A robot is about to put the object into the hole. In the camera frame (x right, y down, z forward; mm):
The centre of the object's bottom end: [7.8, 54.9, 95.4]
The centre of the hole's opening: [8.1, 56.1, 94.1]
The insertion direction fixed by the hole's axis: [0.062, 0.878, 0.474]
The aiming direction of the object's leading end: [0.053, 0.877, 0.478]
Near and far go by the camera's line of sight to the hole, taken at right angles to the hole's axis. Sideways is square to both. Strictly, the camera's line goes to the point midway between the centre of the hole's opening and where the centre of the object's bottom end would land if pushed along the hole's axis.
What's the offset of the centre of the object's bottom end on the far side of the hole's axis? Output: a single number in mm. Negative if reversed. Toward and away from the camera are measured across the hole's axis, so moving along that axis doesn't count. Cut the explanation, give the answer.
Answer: 1.8

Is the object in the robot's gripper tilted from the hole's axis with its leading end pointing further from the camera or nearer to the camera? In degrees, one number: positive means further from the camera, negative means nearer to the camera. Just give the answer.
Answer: 0.2

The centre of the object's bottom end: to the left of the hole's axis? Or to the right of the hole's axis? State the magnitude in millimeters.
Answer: 0.3 mm left

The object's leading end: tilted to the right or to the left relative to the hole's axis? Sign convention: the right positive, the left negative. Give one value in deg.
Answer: -0.5
